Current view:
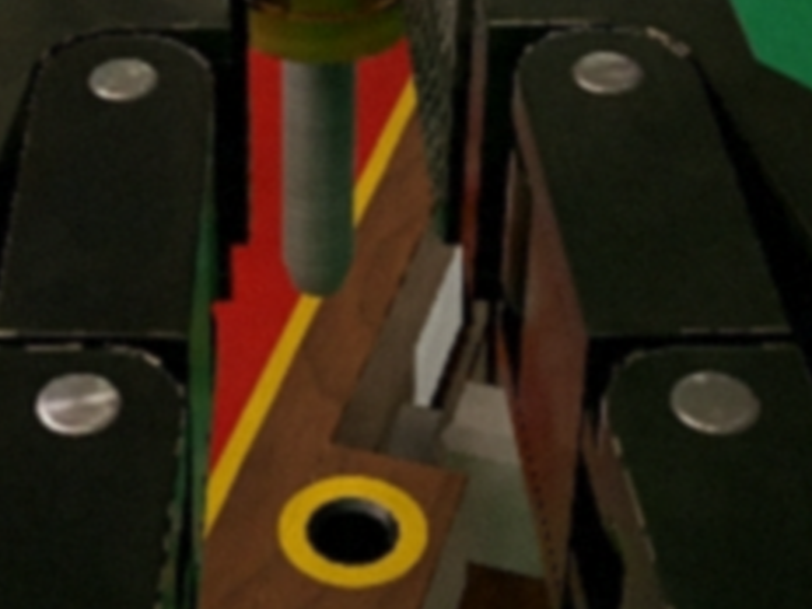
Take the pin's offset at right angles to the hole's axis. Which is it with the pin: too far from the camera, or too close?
Too far from the camera, 5.8 mm.
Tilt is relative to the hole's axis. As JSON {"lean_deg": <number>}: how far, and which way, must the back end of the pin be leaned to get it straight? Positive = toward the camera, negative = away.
{"lean_deg": 8}
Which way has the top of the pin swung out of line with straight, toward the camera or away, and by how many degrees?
Away from the camera, 8°
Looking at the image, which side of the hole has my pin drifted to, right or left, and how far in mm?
Left, 2.7 mm
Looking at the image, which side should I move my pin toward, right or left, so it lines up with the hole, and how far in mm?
Right, 2.7 mm
